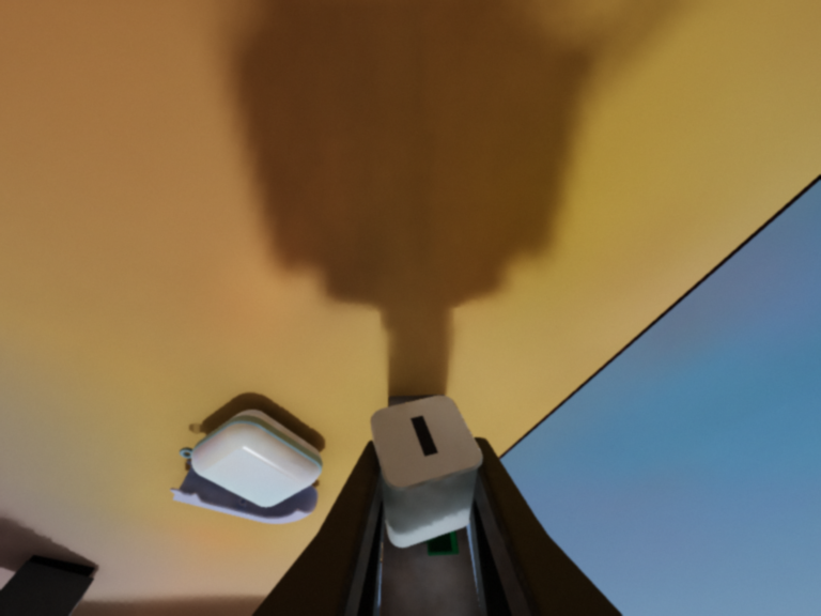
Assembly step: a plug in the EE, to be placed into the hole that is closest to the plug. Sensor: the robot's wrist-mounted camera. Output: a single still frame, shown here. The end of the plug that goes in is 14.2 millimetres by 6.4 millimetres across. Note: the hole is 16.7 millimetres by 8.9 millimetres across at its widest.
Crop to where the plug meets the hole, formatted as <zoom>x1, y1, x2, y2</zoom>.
<zoom>330, 410, 500, 580</zoom>
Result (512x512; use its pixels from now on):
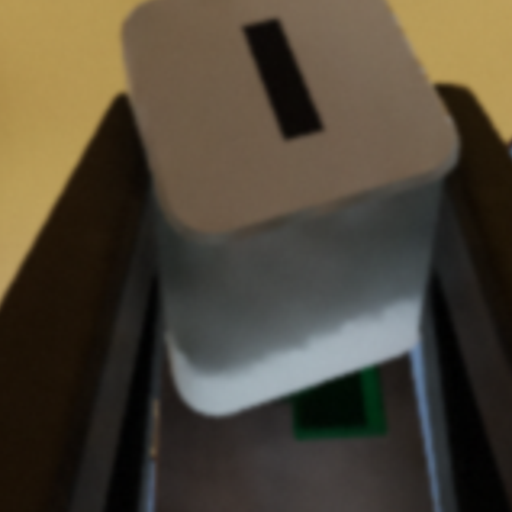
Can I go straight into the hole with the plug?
Not yet. Twist the plug 14° clockwise, as seen from its tail end. Move the plug 0.0066 m right. Then slide it straight in.
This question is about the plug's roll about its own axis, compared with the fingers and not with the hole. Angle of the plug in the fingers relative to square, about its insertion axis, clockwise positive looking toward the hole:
-17°
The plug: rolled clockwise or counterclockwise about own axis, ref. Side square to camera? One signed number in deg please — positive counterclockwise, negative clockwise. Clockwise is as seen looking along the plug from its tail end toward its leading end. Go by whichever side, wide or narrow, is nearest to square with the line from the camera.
20
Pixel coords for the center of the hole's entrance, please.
x=331, y=342
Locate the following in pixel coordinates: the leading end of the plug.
x=272, y=335
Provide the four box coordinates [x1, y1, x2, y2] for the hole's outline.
[286, 267, 382, 429]
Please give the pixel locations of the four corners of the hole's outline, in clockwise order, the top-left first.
x=286, y=269, x=360, y=267, x=382, y=426, x=298, y=429
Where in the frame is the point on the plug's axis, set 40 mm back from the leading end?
x=280, y=104
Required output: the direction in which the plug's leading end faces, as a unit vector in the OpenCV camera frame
[0.00, 0.86, 0.51]
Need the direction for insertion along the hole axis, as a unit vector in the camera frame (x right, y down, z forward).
[0.00, 0.87, 0.50]
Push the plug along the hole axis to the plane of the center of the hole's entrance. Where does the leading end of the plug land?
x=272, y=340
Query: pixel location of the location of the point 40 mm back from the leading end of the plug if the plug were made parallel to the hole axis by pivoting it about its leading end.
x=277, y=100
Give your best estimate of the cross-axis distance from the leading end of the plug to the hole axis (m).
0.0066 m
